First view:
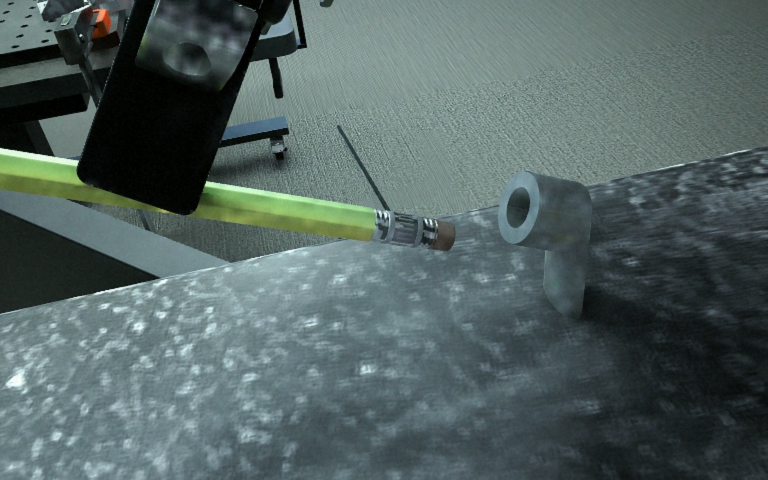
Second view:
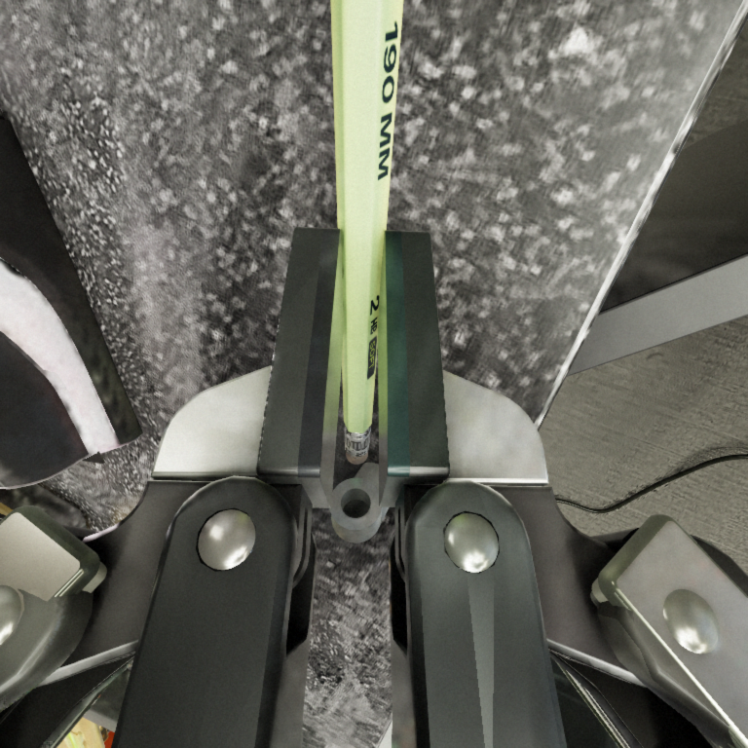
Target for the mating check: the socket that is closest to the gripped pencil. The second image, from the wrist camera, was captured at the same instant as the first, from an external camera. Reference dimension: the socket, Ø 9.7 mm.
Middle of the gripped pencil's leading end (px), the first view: (449, 236)
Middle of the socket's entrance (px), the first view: (517, 207)
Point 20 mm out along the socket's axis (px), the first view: (442, 192)
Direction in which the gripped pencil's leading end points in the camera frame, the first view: [0.93, 0.13, 0.35]
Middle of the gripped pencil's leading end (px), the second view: (356, 454)
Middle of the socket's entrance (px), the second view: (355, 502)
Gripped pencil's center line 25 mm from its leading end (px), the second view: (357, 410)
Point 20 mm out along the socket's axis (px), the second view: (354, 478)
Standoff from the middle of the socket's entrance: 15.5 mm
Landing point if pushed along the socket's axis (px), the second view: (357, 475)
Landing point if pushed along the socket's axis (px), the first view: (507, 246)
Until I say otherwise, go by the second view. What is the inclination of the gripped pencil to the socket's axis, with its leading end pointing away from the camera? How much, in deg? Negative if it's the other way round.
-1
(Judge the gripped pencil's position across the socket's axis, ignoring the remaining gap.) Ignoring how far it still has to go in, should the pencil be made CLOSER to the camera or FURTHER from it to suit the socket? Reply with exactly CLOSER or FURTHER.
CLOSER
